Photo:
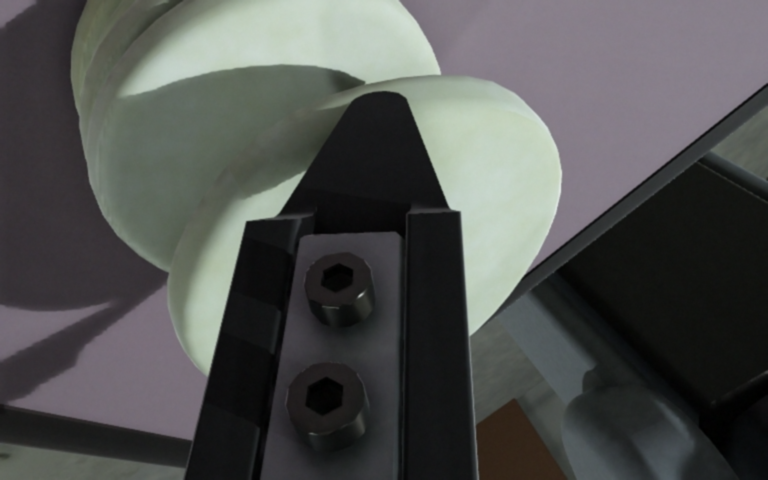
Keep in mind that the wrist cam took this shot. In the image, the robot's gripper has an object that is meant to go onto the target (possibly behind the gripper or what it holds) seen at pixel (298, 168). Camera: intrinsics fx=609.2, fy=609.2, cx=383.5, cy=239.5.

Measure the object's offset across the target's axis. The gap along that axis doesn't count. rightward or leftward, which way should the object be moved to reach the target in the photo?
leftward
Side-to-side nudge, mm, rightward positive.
-5.0 mm
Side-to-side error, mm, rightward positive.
5.0 mm
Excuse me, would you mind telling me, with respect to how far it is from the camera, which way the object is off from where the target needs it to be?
Too far from the camera
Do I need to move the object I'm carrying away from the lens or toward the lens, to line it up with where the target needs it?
I need to move it toward the lens.
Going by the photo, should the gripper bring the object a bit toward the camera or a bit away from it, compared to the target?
A bit toward the camera, 6.8 mm.
